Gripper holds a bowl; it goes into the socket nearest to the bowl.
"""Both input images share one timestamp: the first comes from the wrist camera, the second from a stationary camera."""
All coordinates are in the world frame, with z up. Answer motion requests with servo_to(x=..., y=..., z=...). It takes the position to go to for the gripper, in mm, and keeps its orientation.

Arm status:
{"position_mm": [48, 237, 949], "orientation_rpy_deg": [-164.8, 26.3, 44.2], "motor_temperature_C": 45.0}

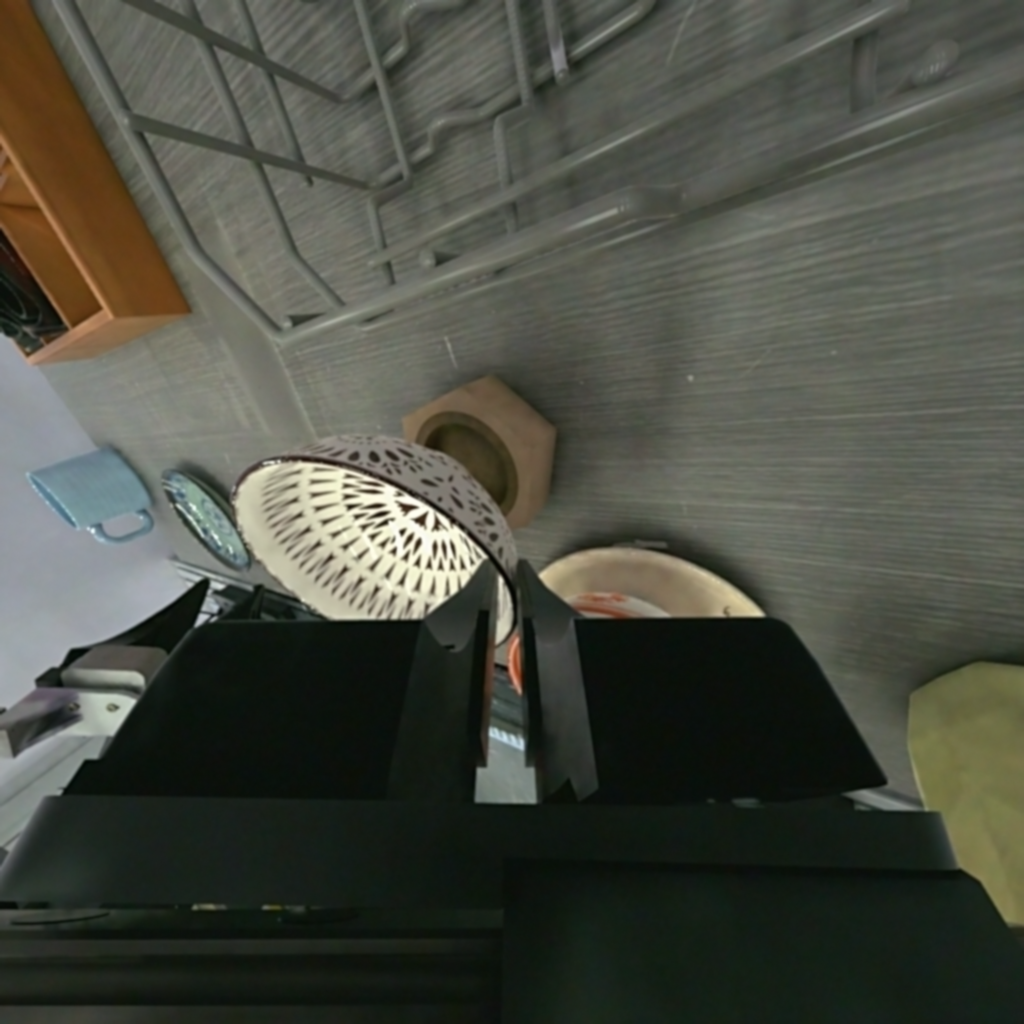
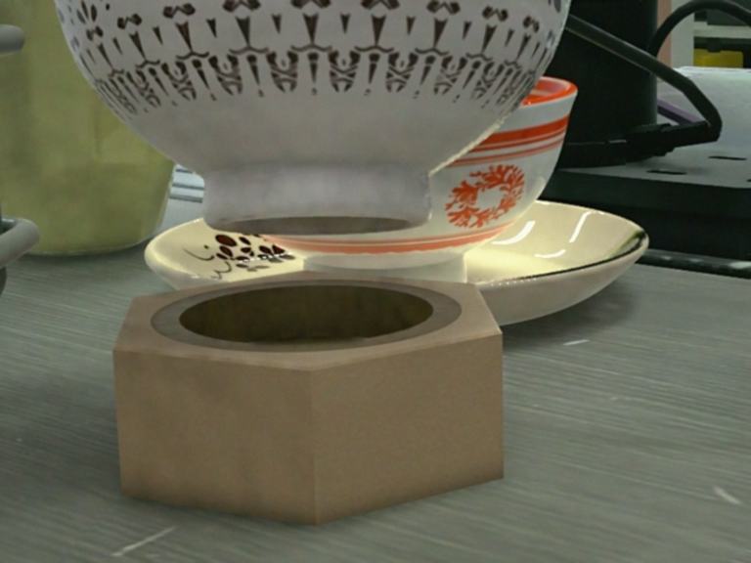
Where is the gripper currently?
[48, 237, 949]
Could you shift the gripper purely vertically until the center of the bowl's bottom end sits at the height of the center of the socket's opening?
servo_to(x=48, y=237, z=930)
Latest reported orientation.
[-164.8, 26.3, 44.2]
